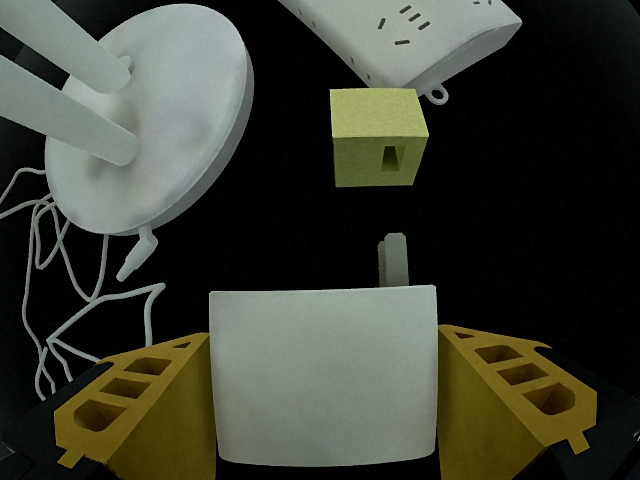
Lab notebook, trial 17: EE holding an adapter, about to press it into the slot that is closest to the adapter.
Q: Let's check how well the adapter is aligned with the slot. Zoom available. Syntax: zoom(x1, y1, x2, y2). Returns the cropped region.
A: zoom(210, 130, 560, 480)
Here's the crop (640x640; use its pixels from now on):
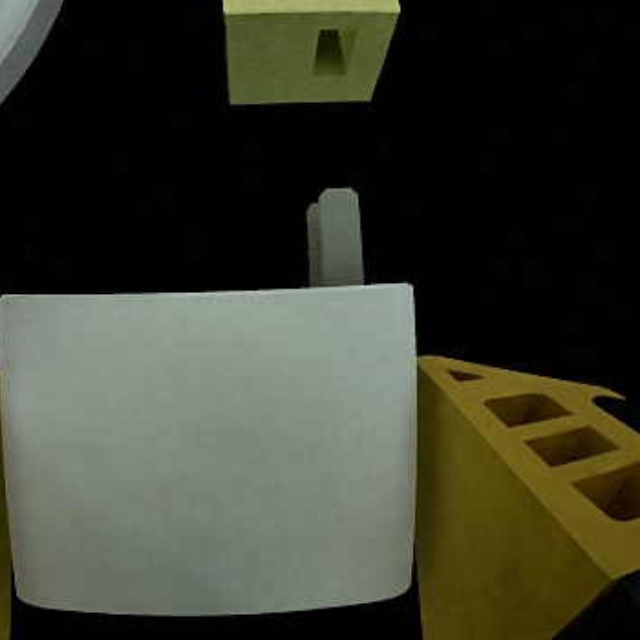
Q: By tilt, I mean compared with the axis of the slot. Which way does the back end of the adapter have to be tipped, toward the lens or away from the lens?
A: Toward the lens
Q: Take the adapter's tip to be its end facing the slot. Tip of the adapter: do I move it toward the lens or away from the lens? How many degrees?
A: Away from the lens, 12°
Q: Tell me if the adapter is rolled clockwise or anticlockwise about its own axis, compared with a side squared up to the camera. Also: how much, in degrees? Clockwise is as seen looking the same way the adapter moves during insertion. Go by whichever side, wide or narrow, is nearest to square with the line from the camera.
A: 12° clockwise
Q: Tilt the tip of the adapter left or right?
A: Left
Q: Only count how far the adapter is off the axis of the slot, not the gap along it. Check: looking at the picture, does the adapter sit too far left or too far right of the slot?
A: Too far left
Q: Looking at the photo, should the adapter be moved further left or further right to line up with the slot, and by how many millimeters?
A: Further right, 4.4 mm
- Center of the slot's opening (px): (333, 54)
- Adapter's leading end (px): (329, 196)
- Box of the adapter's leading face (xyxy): [305, 187, 357, 204]
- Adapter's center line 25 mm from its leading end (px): (337, 342)
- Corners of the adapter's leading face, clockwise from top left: (319, 188), (357, 187), (338, 203), (305, 204)
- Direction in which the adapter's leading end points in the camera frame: [-0.03, -0.98, 0.19]
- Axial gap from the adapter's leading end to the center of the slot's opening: 30.4 mm
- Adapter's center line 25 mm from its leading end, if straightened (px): (342, 340)
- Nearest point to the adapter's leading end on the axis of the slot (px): (354, 194)
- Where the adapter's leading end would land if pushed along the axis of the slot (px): (311, 55)
